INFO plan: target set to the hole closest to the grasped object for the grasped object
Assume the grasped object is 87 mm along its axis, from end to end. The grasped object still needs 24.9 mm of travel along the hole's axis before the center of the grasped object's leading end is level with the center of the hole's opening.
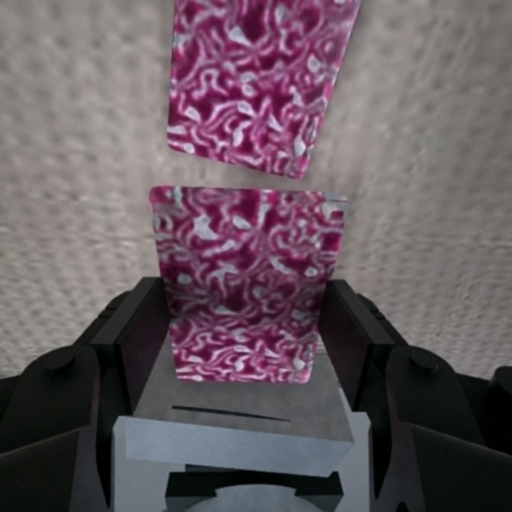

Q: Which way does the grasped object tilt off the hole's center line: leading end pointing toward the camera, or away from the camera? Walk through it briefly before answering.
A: Leading end at (243, 381)
50 mm back along its center line: (246, 293)
If it were straight, that would be at (272, 296)
The difference has a component of 4.0 px toward the camera
At about 1.69 px/mm, that's 4.0 / 1.69 = 2.4 mm
Its rear end leans asin(2.4 / 50) = 3° that way, so its leading end points away from the camera
Answer: Away
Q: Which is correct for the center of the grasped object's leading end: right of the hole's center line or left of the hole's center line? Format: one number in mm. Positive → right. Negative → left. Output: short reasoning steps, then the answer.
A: Leading end at (243, 381), hole at (233, 413)
Gap along the axis ≈ 24.9 mm
Pushed straight in, it lands at (233, 412)
Its miss has a component of 0.3 px left
Scale that way ≈ 2.04 px/mm
Offset = 0.3 / 2.04 = 0.1 mm
Answer: -0.1
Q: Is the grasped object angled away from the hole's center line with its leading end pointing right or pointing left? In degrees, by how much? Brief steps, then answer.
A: Leading end at (243, 381)
50 mm back along its center line: (246, 293)
If it were straight, that would be at (272, 296)
The difference has a component of 25.0 px left
At about 2.79 px/mm, that's 25.0 / 2.79 = 9.0 mm
Its rear end leans asin(9.0 / 50) = 10° that way, so its leading end points right
Answer: 10° right
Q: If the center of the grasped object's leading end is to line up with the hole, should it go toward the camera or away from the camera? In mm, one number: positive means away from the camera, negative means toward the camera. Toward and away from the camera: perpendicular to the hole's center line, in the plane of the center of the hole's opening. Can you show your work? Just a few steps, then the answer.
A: Leading end at (243, 381), hole at (233, 413)
Gap along the axis ≈ 24.9 mm
Pushed straight in, it lands at (233, 412)
Its miss has a component of 0.5 px away from the camera
Scale that way ≈ 2.01 px/mm
Offset = 0.5 / 2.01 = 0.2 mm
Answer: -0.2
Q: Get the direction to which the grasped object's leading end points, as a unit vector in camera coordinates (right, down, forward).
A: [-0.05, 0.87, 0.50]
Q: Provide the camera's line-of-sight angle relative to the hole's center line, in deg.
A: 31
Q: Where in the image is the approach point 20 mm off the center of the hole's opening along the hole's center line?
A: (241, 388)
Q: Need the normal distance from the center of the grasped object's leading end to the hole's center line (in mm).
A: 0.3
